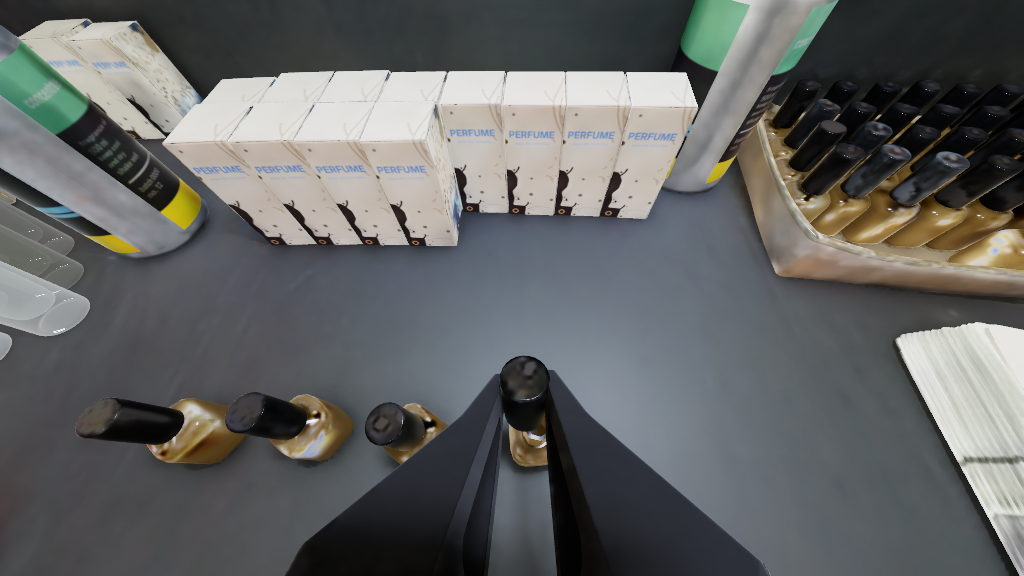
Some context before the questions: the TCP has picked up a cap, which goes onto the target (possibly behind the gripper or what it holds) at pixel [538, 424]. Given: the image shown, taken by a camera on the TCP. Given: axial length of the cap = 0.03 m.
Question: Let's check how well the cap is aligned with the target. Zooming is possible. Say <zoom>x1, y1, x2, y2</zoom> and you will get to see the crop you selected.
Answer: <zoom>480, 370, 580, 470</zoom>
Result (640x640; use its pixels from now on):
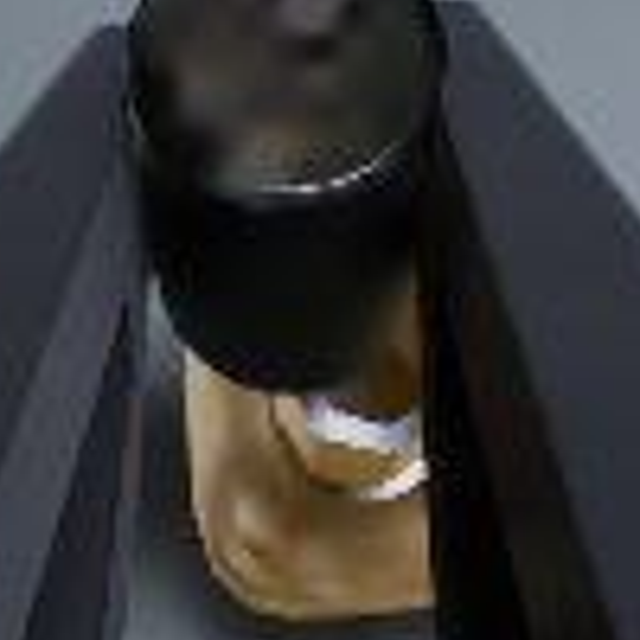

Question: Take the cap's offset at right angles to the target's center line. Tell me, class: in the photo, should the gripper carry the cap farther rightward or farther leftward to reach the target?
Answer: It should carry it farther rightward.

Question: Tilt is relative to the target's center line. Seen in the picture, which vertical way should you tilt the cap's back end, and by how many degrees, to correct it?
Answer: Down, 9°

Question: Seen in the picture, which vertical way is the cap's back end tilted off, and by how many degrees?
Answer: Up, 9°

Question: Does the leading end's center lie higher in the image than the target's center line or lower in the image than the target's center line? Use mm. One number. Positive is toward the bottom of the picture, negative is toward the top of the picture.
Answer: -4.0

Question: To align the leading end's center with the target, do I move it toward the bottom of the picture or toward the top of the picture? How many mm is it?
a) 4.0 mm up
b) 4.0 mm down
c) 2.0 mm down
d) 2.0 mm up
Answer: b
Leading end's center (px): (287, 260)
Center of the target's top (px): (373, 346)
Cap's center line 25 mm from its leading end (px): (286, 85)
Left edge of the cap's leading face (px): (154, 261)
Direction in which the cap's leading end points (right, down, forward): [0.03, 0.64, 0.76]
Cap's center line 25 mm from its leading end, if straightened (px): (288, 167)
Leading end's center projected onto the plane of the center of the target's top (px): (287, 277)
